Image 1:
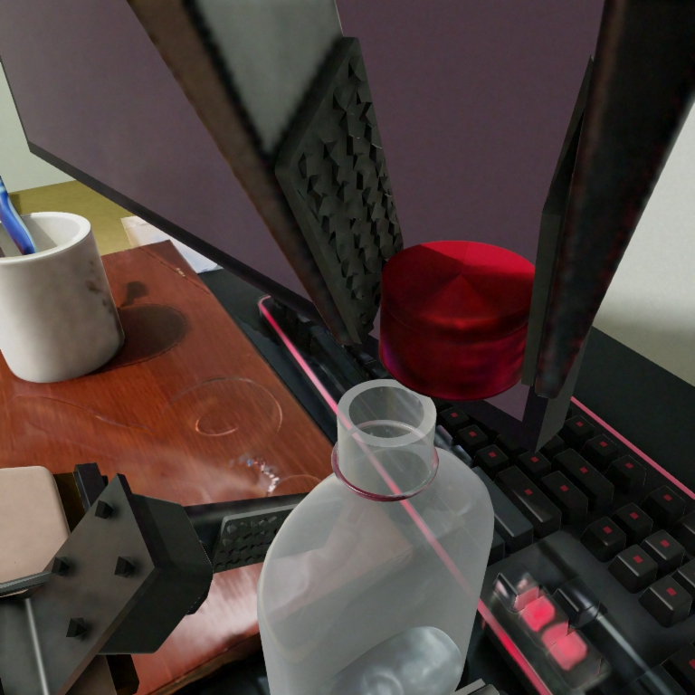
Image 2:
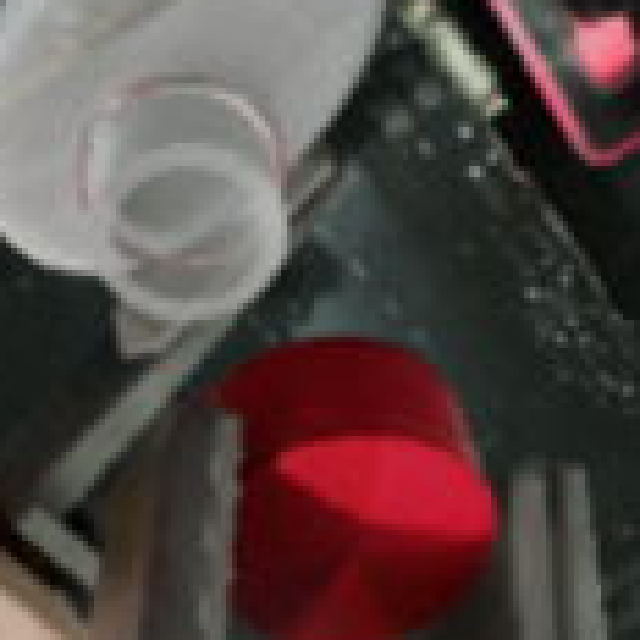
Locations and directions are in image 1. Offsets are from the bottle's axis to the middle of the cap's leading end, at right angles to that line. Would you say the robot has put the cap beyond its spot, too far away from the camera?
No

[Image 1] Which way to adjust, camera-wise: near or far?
Far.

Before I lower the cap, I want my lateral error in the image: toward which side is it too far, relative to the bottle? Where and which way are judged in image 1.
The right.

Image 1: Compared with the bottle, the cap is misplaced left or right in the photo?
Right
